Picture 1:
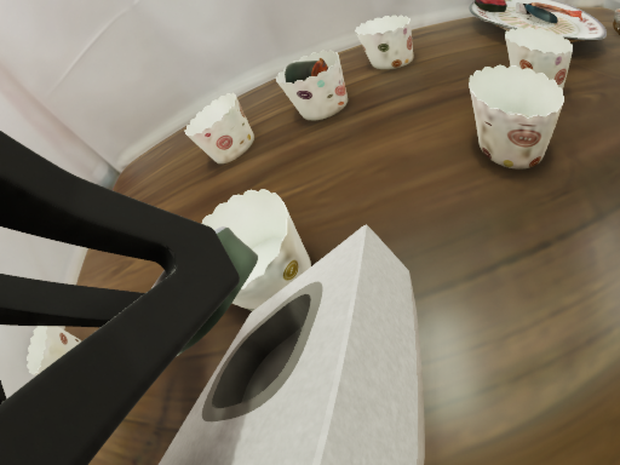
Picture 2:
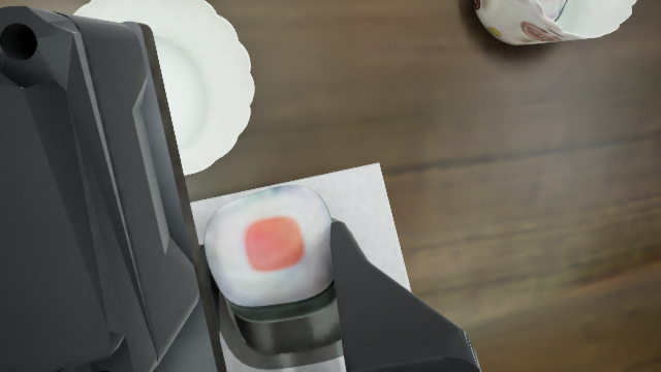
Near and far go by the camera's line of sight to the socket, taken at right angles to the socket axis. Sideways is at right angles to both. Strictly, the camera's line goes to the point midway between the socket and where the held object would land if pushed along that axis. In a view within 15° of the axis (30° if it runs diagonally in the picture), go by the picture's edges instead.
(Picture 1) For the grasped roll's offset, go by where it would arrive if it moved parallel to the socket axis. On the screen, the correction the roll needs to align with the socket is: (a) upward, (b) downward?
(b) downward
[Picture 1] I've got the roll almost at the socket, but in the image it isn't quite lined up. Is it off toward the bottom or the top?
top
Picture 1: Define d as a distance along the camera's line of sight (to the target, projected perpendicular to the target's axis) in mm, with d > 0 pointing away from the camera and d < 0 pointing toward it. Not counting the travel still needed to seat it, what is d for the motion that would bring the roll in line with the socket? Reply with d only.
-1.3
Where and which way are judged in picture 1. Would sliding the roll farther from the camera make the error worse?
Yes
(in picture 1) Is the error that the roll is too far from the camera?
Yes
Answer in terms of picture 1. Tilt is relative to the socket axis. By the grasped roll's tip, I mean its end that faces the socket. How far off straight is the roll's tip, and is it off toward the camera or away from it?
3°, away from the camera
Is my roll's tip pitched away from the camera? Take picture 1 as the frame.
Yes.
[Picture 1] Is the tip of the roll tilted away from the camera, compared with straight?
Yes
